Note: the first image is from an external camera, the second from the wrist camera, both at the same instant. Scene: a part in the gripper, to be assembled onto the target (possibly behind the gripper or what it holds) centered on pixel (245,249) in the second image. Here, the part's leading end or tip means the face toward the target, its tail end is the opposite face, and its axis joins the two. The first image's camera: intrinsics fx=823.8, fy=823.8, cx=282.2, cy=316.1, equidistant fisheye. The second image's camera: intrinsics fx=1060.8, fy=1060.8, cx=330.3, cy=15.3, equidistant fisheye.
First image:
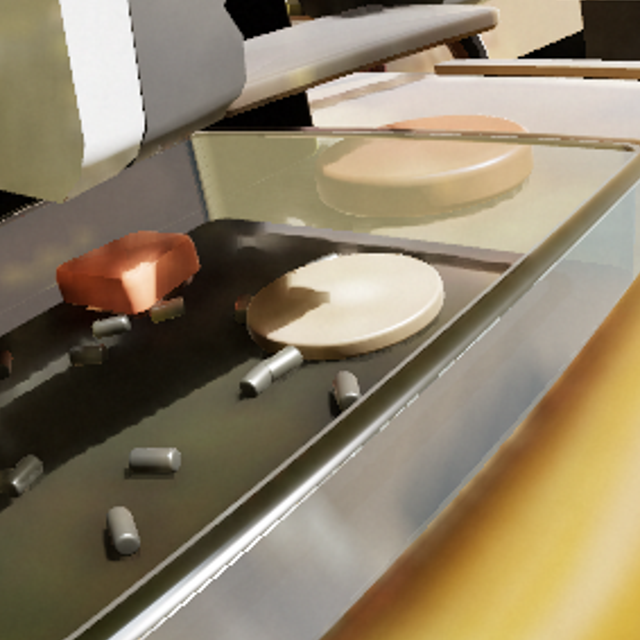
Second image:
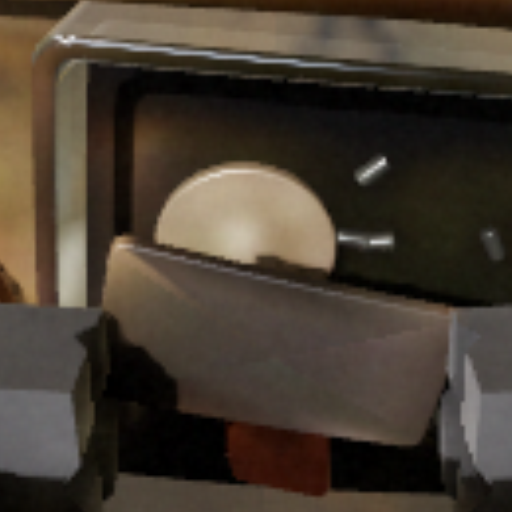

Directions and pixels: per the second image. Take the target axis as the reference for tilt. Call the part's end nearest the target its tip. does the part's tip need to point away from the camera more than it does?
no
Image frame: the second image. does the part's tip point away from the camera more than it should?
yes
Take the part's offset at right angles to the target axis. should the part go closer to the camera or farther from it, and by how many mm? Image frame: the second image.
farther from the camera, 5.8 mm
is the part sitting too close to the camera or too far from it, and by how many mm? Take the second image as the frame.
too close to the camera, 5.8 mm
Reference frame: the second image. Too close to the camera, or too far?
Too close.
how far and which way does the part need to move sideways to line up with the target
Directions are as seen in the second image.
3.5 mm left
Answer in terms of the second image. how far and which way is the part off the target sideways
3.5 mm right
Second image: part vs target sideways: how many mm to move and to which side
3.5 mm, left
